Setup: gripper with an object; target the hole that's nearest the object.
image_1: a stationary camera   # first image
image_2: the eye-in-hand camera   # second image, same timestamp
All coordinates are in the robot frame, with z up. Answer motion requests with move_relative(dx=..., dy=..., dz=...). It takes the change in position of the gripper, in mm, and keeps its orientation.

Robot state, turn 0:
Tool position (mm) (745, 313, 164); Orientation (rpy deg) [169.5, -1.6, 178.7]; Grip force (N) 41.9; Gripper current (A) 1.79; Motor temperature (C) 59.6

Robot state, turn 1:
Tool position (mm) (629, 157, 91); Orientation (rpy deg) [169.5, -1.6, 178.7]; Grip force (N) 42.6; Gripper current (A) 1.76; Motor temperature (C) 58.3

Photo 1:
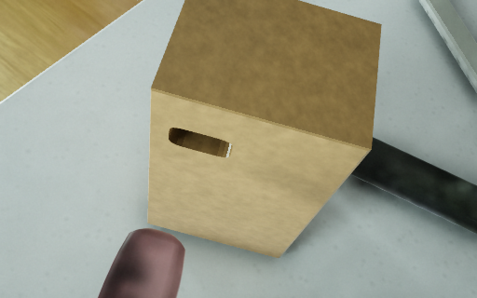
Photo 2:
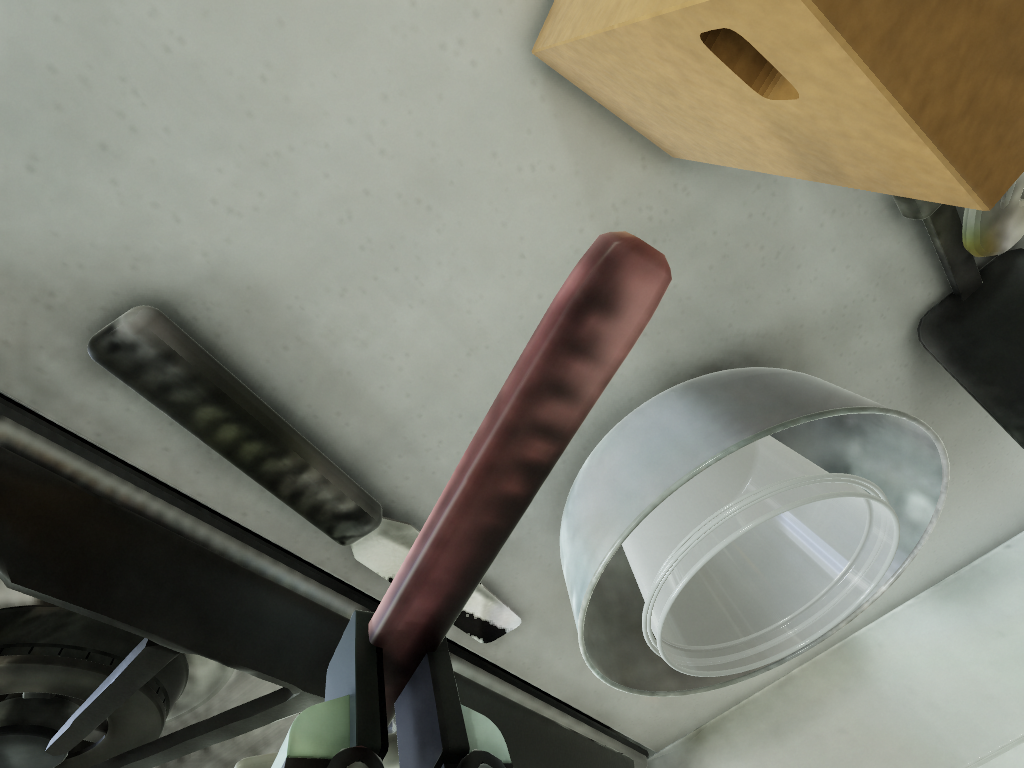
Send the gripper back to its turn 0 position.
move_relative(dx=116, dy=156, dz=73)

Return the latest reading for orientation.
[169.5, -1.6, 178.7]

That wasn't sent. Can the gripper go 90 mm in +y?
move_relative(dx=0, dy=90, dz=0)
